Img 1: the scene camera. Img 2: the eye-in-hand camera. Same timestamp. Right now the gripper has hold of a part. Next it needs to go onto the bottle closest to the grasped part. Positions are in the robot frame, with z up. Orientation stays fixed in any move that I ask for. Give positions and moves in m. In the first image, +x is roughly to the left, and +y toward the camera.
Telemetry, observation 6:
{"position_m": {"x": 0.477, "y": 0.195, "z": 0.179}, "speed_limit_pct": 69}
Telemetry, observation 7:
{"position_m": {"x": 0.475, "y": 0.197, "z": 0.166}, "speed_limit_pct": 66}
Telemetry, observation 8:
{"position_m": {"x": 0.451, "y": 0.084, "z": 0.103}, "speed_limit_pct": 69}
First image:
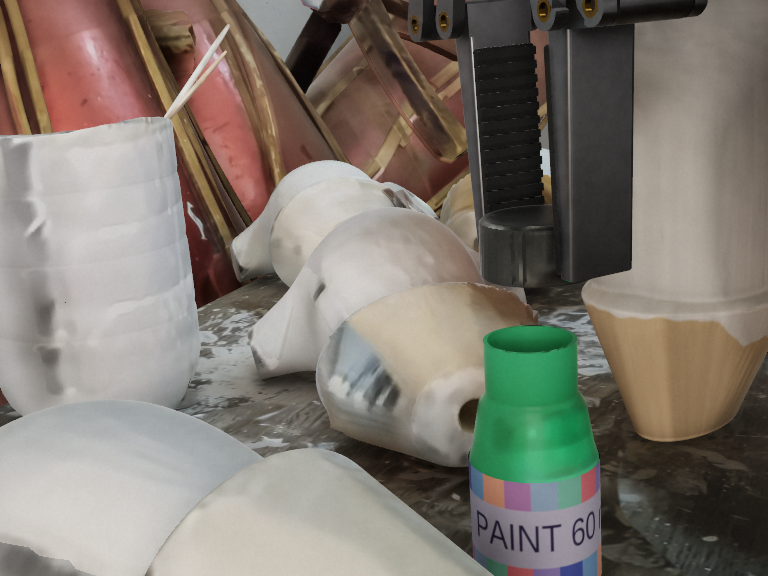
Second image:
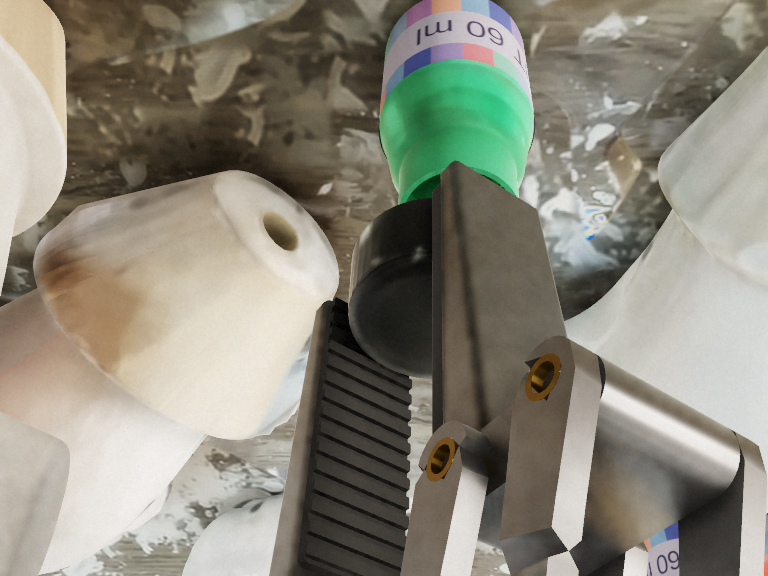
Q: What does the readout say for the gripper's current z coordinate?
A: 0.103 m

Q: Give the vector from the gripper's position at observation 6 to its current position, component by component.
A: {"x": -0.026, "y": -0.111, "z": -0.076}

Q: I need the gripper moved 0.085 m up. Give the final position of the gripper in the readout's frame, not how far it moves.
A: {"x": 0.451, "y": 0.084, "z": 0.188}

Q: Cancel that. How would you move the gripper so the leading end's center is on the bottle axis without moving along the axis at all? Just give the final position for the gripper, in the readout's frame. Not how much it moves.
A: {"x": 0.455, "y": 0.087, "z": 0.103}
